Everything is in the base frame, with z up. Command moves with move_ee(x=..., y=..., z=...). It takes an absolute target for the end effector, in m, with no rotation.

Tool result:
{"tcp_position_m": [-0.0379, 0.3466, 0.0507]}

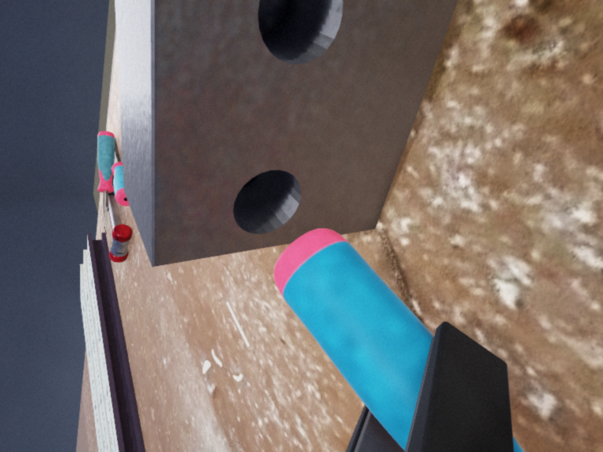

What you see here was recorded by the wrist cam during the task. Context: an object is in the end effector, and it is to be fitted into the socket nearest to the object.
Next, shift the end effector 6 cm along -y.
move_ee(x=-0.0379, y=0.2866, z=0.0507)
